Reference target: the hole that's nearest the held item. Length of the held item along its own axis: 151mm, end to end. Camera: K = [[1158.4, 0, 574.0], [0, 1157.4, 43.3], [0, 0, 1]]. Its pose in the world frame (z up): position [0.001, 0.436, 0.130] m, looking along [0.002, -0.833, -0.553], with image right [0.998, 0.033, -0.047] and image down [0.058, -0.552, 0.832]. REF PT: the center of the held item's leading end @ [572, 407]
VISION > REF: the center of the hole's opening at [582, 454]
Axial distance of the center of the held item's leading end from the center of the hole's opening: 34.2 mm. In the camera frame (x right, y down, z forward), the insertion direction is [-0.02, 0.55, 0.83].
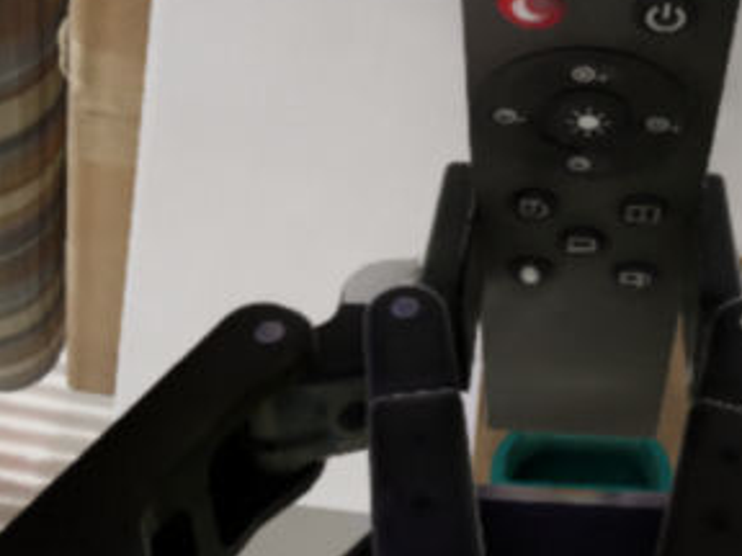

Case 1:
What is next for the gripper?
Tilt the held item's rear end 9.3 degrees down in the image, pivoting on its leading end. Move the held item 2.9 mm right and 1.8 mm down in the image. Then slide it straight in.
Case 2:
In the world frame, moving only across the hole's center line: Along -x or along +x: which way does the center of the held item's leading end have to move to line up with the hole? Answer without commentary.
+x
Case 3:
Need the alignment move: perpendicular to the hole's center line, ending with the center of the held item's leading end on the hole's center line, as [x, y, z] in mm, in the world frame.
[3.0, 0.1, 1.7]
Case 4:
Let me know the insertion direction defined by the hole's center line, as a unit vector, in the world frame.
[0.02, -1.00, 0.00]
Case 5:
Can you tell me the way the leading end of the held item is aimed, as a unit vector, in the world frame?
[0.01, -0.99, 0.16]
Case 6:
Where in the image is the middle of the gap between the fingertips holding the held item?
[583, 205]
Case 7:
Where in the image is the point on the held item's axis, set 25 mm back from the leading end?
[576, 353]
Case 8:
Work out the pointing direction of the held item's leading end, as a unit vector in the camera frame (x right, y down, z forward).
[-0.03, 0.68, 0.73]
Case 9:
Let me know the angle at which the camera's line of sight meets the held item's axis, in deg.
25.5
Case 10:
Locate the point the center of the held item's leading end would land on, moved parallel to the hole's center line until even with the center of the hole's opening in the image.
[570, 446]
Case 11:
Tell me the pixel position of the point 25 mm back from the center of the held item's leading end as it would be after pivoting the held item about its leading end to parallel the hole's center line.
[574, 372]
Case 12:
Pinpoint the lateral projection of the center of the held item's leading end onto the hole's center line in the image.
[585, 415]
